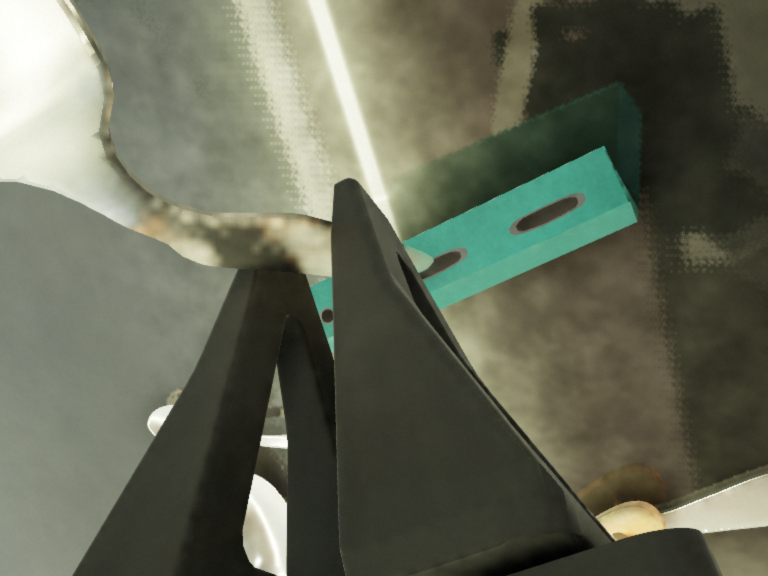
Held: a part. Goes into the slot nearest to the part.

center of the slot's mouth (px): [432, 267]
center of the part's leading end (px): [417, 271]
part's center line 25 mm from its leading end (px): [383, 262]
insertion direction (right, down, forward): [0.34, 0.05, 0.94]
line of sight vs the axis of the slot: 17°
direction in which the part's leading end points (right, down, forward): [0.33, 0.05, 0.94]
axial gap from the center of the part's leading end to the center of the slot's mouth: 10.0 mm
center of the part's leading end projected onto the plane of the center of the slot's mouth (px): [429, 274]
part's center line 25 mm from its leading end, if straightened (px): [382, 263]

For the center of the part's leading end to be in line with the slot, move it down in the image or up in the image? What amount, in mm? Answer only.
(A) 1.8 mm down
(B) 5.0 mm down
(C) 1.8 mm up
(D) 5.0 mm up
C

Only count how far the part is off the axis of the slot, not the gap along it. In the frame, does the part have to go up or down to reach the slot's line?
It has to go up in the frame.

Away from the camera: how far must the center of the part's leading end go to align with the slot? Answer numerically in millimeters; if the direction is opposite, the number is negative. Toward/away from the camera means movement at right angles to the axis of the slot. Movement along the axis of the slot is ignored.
-0.3

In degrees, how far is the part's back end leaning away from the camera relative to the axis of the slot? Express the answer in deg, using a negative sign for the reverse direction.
0
